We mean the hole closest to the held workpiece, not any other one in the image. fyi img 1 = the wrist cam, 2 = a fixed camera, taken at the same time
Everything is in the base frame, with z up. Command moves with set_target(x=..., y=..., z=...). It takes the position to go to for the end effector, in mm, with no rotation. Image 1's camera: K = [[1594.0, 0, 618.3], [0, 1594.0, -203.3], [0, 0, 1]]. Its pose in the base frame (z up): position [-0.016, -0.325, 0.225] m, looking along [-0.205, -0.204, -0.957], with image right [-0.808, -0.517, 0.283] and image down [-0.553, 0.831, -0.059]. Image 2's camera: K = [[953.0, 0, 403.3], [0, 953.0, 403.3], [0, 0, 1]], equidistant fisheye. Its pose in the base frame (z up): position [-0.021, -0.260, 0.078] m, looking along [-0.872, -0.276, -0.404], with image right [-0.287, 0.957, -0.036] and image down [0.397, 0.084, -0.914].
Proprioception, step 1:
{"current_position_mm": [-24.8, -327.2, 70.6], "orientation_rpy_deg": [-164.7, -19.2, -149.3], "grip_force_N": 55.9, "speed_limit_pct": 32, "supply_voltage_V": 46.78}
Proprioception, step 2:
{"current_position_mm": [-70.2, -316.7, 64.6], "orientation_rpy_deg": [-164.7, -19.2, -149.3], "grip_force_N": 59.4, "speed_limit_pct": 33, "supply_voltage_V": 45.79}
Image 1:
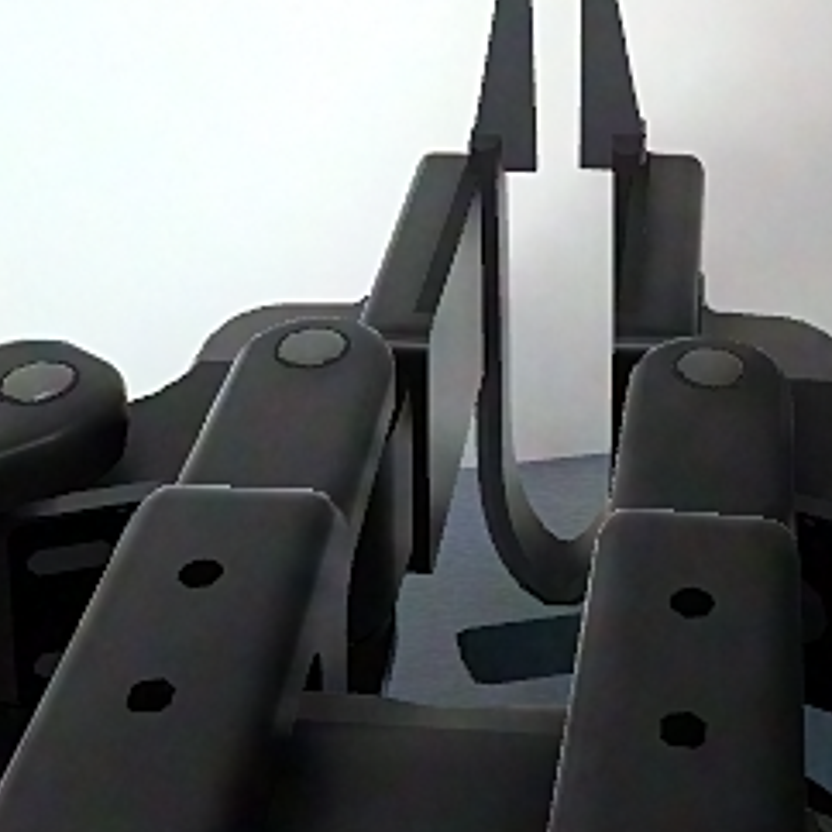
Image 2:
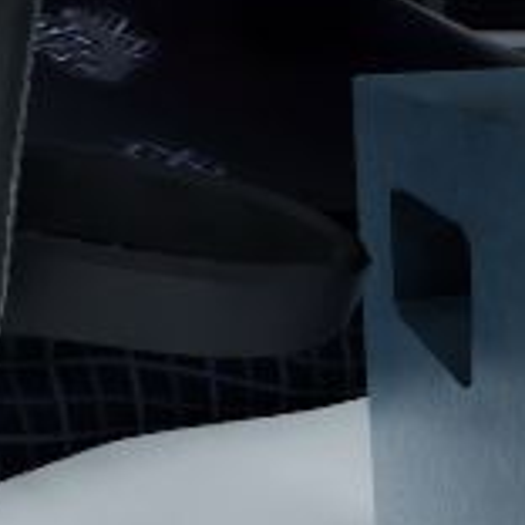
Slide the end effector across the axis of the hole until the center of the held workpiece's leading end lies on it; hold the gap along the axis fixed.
set_target(x=-70.4, y=-316.8, z=64.4)

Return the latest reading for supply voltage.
45.79 V

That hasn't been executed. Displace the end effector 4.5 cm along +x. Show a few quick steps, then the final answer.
Now at [-70.2, -316.7, 64.6]
Move by [45.0, 0.0, 0.0]
x: -70.2 + 45.0 = -25.2
y: -316.7 + 0.0 = -316.7
z: 64.6 + 0.0 = 64.6
So: set_target(x=-25.2, y=-316.7, z=64.6)

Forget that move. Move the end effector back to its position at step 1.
set_target(x=-24.8, y=-327.2, z=70.6)
